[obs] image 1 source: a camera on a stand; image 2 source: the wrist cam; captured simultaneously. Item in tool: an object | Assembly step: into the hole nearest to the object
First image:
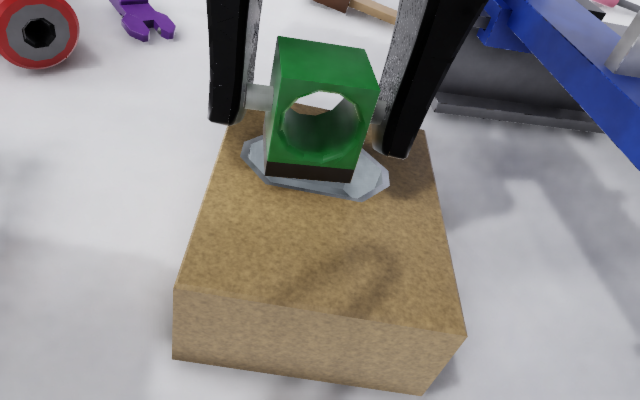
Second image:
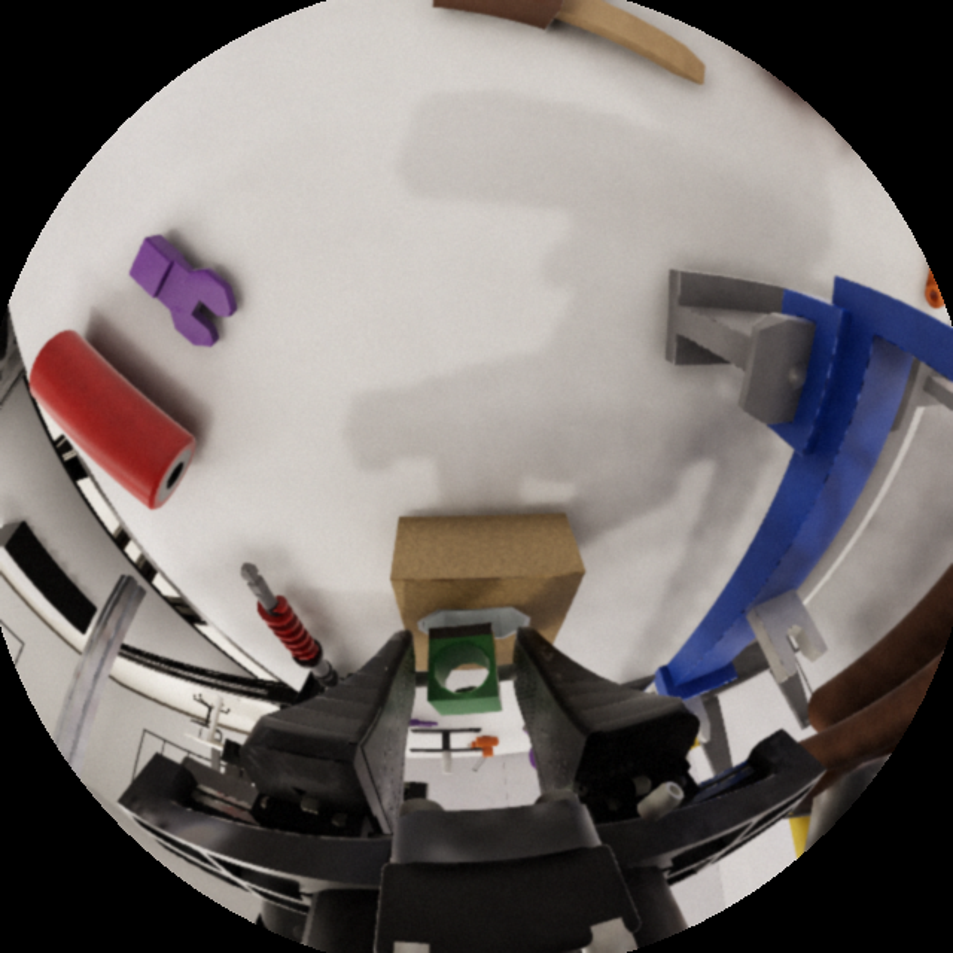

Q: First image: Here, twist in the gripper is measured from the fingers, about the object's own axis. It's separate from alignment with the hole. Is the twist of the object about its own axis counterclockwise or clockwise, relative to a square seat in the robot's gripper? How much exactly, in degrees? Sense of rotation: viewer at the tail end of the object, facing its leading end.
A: counterclockwise, 9 degrees
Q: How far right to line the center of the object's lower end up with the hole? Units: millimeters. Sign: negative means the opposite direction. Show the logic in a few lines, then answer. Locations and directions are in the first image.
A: Leading end at (304, 156), hole at (316, 163)
Gap along the axis ≈ 3.6 mm
Pushed straight in, it lands at (302, 166)
Its miss has a component of 13.3 px left
Scale that way ≈ 3.68 px/mm
Offset = 13.3 / 3.68 = 3.6 mm
Answer: 3.6
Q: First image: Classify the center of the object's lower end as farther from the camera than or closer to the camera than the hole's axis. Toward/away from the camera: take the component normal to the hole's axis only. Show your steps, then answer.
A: The first image: leading end at (304, 156), hole at (316, 163)
The second image: leading end at (464, 637), hole at (474, 625)
Let g be the gap along the axis, d the offset away from the first image's camera, and s the offset to the right in the first image
s ≈ -3.6 mm
In the first image it looks 1.1 mm out along the axis: 0.8 g + 0.61 d + 0.01 s = 1.1
In the second image it looks 4.3 mm out along the axis: 0.88 g - 0.47 d + 0.07 s = 4.3
Solving: g = 3.6 mm, d = -2.9 mm
Answer: closer
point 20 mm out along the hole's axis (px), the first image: (333, 101)
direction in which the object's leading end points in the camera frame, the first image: [-0.21, 0.73, 0.65]
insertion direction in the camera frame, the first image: [-0.21, 0.72, 0.66]
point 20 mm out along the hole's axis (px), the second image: (477, 675)
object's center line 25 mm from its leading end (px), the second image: (466, 700)
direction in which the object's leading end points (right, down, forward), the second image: [-0.06, -0.59, 0.80]
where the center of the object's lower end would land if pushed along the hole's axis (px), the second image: (463, 628)
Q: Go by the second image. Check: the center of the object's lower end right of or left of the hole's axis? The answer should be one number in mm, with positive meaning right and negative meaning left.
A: -4.0
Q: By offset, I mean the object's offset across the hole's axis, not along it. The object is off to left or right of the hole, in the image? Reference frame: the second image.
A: Left
